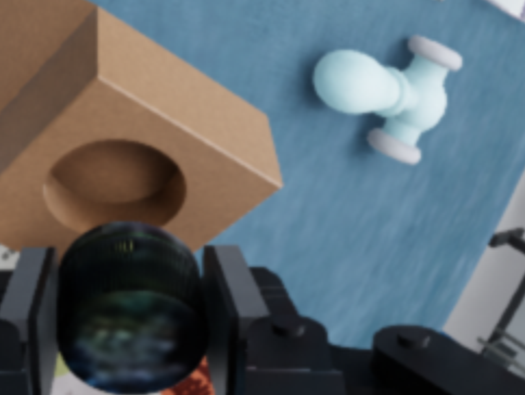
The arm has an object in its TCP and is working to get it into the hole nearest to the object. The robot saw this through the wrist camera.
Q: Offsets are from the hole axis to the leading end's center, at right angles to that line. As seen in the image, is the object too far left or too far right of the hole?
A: Too far right
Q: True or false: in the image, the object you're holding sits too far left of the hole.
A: False
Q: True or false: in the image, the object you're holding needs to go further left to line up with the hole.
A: True
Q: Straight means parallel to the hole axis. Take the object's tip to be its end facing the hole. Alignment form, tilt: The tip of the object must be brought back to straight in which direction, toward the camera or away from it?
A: The tip must be brought back 12° toward the camera.
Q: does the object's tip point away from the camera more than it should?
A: yes
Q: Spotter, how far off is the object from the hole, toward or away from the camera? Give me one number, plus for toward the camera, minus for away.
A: +4 mm
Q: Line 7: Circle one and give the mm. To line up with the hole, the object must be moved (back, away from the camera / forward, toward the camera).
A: Back, away from the camera, 4 mm
